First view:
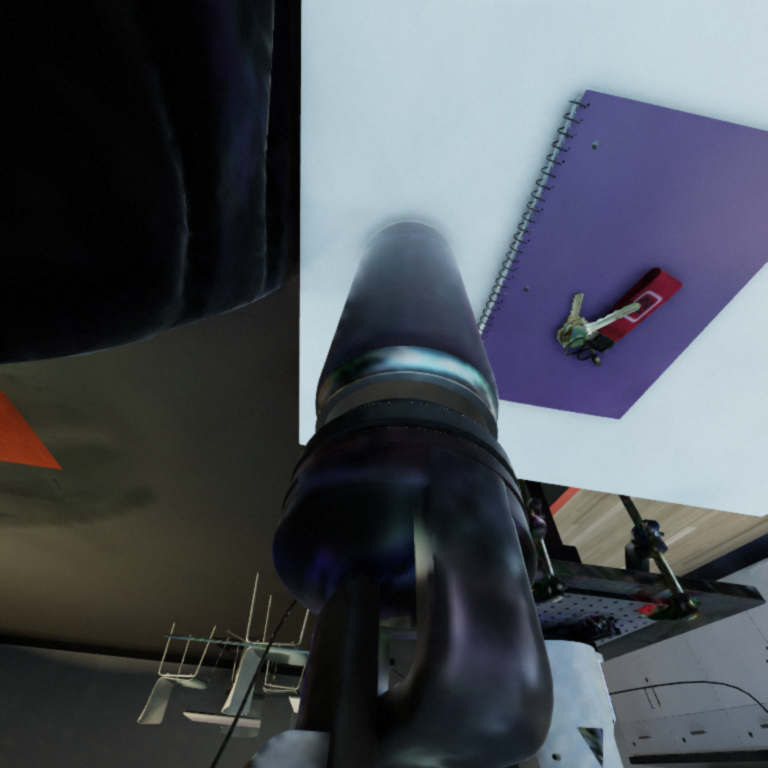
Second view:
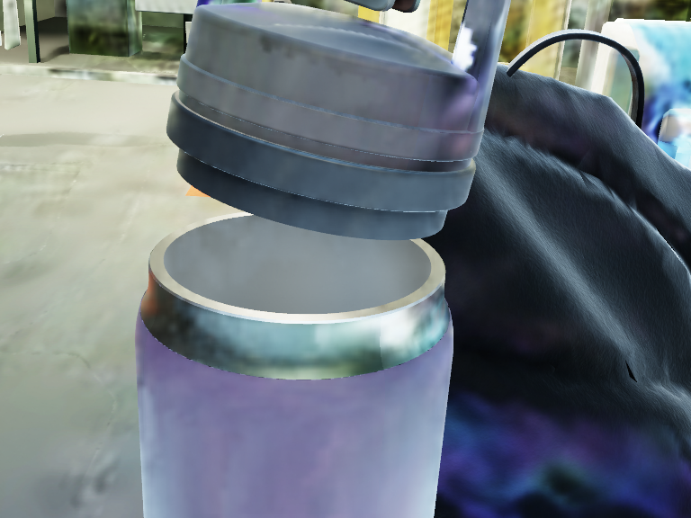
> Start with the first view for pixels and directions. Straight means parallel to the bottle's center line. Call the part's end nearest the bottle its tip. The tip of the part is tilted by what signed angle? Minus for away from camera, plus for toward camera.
-10°

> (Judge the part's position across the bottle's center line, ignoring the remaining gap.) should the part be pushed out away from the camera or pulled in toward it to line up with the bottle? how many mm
pushed out away from the camera, 3.0 mm
